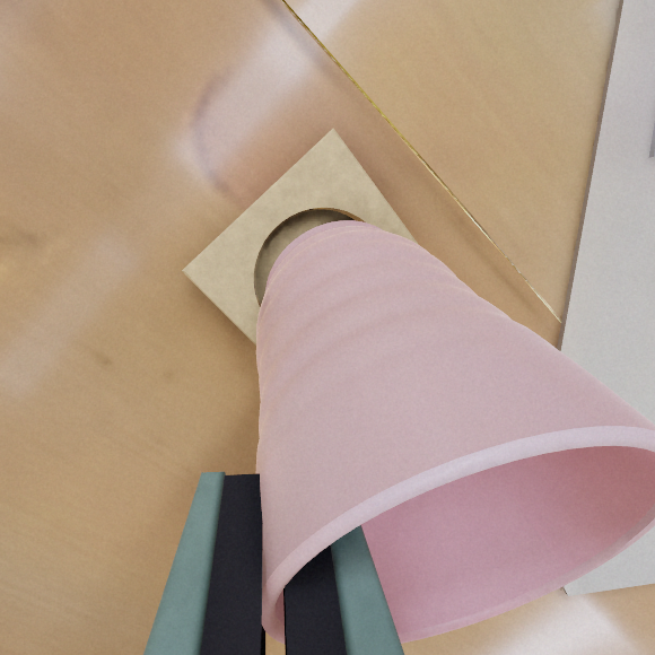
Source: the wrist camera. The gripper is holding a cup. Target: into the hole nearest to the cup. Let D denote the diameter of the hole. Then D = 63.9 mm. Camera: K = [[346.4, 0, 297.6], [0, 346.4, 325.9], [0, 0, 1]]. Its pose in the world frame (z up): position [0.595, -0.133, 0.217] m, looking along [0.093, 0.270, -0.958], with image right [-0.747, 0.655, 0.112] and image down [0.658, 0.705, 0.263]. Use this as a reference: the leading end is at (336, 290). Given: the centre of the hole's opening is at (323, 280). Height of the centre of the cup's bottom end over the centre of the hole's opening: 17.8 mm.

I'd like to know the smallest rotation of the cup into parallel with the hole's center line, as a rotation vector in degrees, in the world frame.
[18, -9, 0]
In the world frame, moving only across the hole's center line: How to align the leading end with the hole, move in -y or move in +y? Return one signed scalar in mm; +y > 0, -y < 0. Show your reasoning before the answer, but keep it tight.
Move right ≈ -2.3 mm, along [-0.75, 0.66, 0.00]
Move down in the image ≈ -1.9 mm, along [0.66, 0.75, 0.00]
y: -2.3 × 0.66 + -1.9 × 0.75 = -2.9 mm
So: -2.9
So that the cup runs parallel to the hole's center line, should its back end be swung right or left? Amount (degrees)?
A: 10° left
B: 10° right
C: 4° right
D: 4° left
D
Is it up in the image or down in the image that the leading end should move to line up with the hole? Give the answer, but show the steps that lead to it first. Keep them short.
Leading end at (336, 290), hole at (323, 280)
Gap along the axis ≈ 17.8 mm
Pushed straight in, it lands at (328, 284)
Its miss has a component of 4.0 px down in the image
Scale that way ≈ 2.15 px/mm
Offset = 4.0 / 2.15 = 1.9 mm
So: up
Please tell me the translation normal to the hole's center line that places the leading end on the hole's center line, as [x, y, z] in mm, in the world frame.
[0.5, -2.9, 0.0]
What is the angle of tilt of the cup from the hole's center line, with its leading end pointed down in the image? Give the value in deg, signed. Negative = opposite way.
-19
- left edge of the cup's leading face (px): (265, 294)
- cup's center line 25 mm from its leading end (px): (355, 324)
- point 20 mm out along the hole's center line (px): (332, 286)
